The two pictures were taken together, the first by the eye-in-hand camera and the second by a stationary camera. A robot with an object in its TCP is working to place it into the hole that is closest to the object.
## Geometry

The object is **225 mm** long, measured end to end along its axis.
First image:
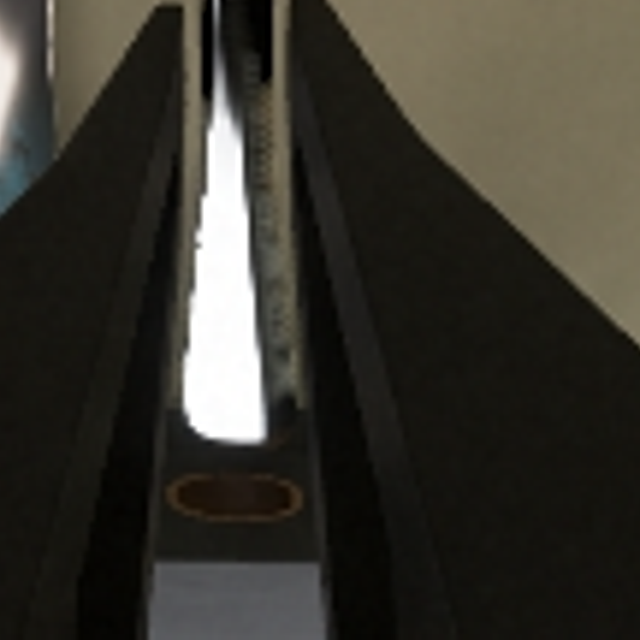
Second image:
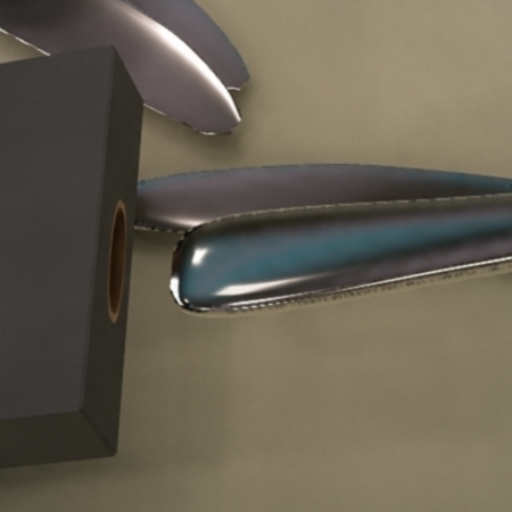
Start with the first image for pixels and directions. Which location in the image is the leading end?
[237, 444]

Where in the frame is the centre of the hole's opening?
[234, 496]

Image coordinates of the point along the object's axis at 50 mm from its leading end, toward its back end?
[237, 285]

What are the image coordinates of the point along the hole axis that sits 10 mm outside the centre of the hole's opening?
[233, 471]

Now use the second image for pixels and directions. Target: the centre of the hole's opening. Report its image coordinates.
[117, 259]

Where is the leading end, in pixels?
[172, 272]

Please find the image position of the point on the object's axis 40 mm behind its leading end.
[426, 241]

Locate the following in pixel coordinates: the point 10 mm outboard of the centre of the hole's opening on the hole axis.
[178, 251]

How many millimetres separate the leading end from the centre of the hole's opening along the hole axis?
7.6 mm

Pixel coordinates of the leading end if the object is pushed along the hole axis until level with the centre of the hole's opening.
[126, 278]

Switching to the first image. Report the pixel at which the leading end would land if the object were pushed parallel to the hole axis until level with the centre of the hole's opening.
[238, 463]

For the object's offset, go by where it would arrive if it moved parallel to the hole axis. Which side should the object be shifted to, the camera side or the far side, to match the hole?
The camera side, 4.4 mm.

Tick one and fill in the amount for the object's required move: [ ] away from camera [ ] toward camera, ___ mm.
Toward camera, 4.4 mm

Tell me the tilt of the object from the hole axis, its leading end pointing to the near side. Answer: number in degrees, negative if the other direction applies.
0

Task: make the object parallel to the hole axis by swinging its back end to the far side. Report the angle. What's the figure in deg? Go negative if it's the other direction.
0

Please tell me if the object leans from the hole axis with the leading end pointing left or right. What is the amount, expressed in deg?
Left, 1 deg

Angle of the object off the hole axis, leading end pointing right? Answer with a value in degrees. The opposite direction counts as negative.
-1
